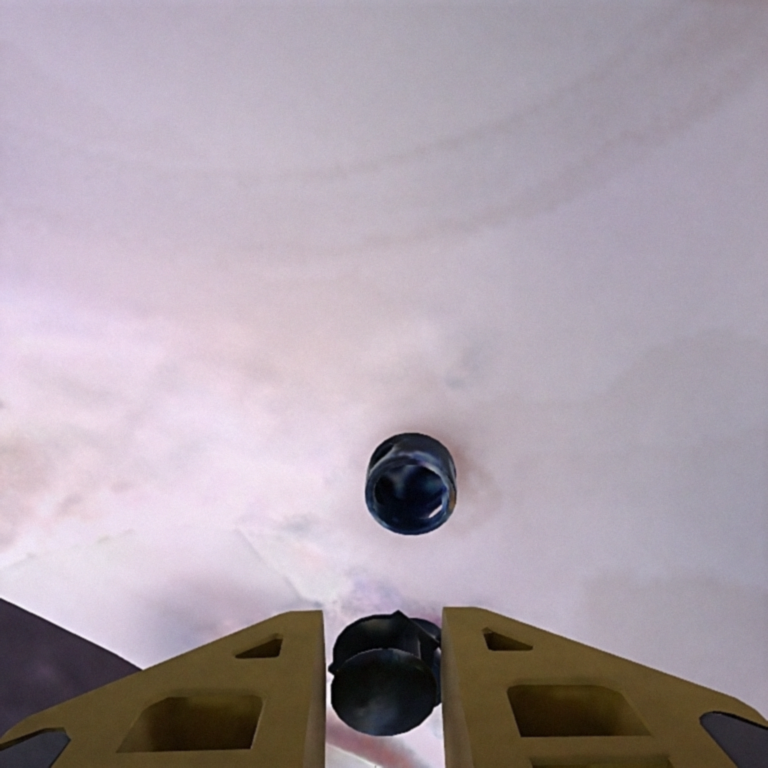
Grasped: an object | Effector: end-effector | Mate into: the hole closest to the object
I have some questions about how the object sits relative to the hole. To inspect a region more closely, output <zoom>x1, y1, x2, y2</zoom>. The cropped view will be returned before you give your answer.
<zoom>230, 418, 580, 768</zoom>
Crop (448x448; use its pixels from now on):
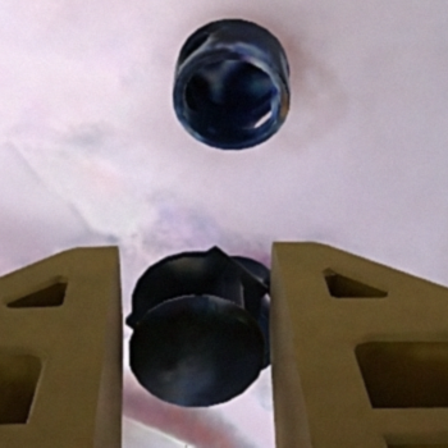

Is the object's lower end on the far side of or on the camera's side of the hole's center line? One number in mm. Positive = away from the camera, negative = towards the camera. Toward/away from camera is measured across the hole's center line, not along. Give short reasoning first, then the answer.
Leading end at (196, 300), hole at (231, 103)
Gap along the axis ≈ 37.0 mm
Pushed straight in, it lands at (212, 103)
Its miss has a component of 1.1 px away from the camera
Scale that way ≈ 6.2 px/mm
Offset = 1.1 / 6.2 = 0.2 mm
Final answer: +0.2

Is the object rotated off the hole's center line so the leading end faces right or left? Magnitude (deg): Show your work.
Leading end at (196, 300)
10 mm back along its center line: (197, 379)
If it were straight, that would be at (189, 380)
The difference has a component of 8.2 px right
At about 10.84 px/mm, that's 8.2 / 10.84 = 0.8 mm
Its rear end leans asin(0.8 / 10) = 5° that way, so its leading end points left
Final answer: 5 degrees left

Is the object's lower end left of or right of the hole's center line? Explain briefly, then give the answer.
Leading end at (196, 300), hole at (231, 103)
Gap along the axis ≈ 37.0 mm
Pushed straight in, it lands at (212, 103)
Its miss has a component of 18.9 px left
Scale that way ≈ 7.29 px/mm
Offset = 18.9 / 7.29 = 2.6 mm
Final answer: Left

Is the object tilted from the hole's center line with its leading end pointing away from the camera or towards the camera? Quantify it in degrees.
1 degree away

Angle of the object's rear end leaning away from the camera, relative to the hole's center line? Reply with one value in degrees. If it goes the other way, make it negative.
-1
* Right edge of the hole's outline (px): (279, 106)
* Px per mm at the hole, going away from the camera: 6.2
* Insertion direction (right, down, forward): [0.06, -0.40, 0.91]
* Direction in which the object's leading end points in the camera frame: [-0.02, -0.39, 0.92]
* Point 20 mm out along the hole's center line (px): (226, 195)
